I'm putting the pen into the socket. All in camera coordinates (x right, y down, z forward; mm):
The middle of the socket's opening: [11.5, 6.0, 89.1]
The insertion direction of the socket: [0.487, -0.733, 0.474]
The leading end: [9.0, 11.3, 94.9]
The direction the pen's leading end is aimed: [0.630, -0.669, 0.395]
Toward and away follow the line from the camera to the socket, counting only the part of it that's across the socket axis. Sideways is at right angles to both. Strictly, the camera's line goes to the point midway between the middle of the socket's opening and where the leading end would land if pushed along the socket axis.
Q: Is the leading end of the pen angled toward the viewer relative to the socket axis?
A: Yes
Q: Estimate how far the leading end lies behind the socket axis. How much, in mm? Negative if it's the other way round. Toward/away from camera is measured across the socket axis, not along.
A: 8
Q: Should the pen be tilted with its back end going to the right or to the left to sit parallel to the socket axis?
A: Right
